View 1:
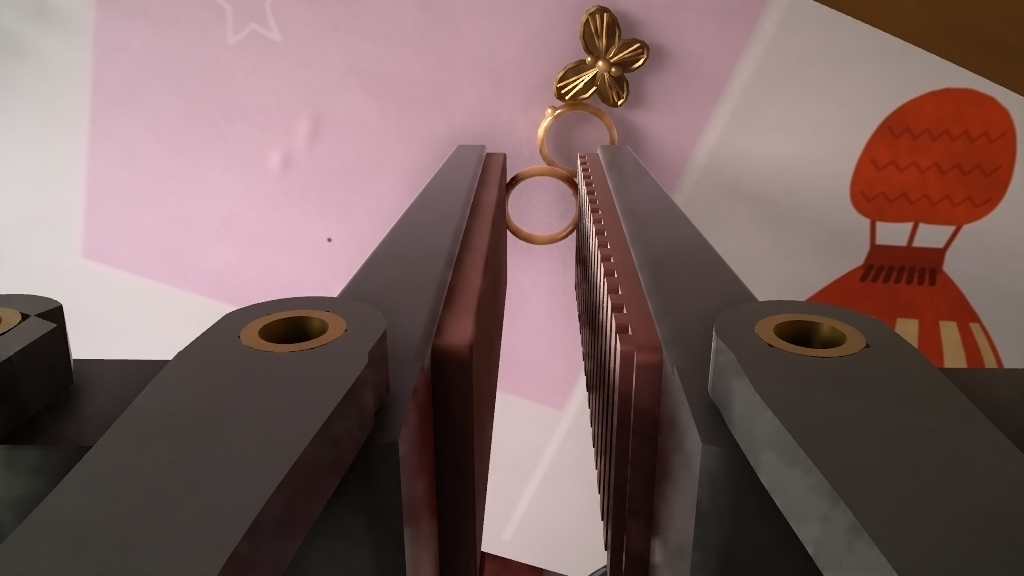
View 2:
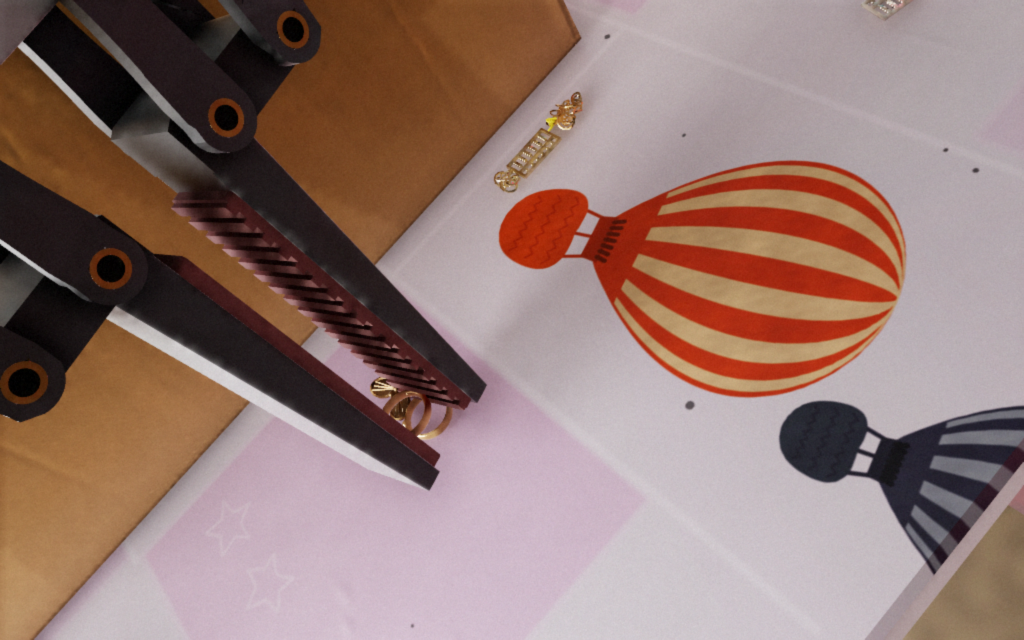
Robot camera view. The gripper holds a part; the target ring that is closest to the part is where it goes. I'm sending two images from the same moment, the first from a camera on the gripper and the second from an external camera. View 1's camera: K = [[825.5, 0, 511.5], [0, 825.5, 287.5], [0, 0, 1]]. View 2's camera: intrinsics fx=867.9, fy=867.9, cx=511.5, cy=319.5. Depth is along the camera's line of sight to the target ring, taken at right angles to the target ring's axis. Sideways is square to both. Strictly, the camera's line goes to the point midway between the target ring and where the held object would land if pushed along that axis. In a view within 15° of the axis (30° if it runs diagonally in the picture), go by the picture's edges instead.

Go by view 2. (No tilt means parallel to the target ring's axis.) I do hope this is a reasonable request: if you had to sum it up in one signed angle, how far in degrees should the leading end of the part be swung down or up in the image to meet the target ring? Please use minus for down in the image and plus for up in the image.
+3°
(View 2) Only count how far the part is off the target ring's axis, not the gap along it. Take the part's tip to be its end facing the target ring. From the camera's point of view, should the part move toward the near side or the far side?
Toward the far side.
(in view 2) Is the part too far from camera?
No
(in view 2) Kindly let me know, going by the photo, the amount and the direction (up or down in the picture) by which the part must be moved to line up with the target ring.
Up, 2.8 mm
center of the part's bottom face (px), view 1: (544,201)
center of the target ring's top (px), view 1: (574,142)
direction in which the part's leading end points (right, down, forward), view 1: [0.02, -0.52, 0.85]
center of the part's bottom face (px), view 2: (408,416)
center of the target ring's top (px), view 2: (424,413)
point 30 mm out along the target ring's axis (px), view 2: (353,356)
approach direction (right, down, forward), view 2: [0.42, 0.48, 0.77]
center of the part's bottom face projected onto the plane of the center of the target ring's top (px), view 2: (432,435)
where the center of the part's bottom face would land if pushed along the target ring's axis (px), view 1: (547,171)
